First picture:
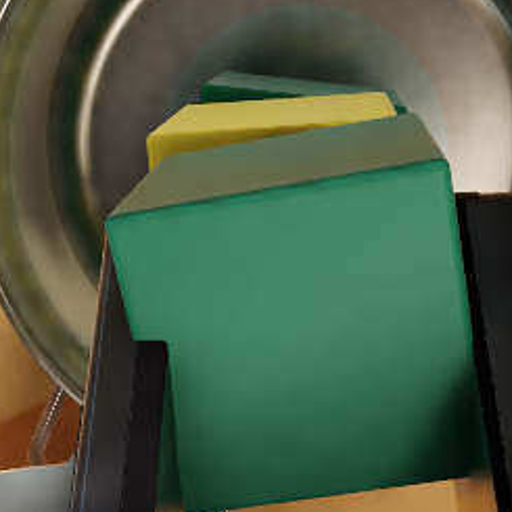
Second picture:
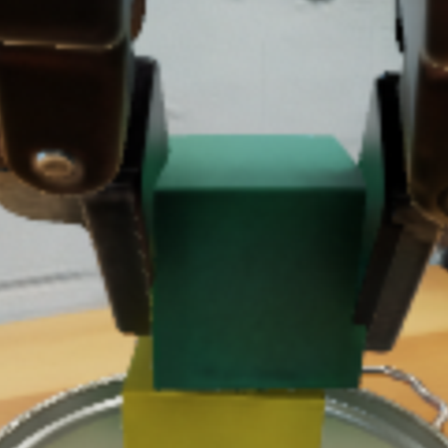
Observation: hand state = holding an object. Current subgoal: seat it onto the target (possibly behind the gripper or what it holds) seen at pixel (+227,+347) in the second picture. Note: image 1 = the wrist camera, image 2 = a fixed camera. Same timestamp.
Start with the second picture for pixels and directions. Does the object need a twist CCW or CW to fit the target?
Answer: It needs a 6.4° twist CW.
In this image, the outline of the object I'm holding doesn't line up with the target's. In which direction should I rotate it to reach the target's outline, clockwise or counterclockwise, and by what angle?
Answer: Clockwise, 6.4°.
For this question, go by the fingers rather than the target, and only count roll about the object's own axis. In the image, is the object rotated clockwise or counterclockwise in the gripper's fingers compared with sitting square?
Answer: counterclockwise
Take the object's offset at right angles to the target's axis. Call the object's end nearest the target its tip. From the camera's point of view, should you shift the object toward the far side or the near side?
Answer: The far side
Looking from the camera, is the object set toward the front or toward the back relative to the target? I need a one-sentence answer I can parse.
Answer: It is set toward the front.
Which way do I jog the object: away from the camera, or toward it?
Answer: away
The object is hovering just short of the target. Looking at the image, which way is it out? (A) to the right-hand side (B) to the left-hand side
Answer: A
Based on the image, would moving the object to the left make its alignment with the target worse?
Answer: No
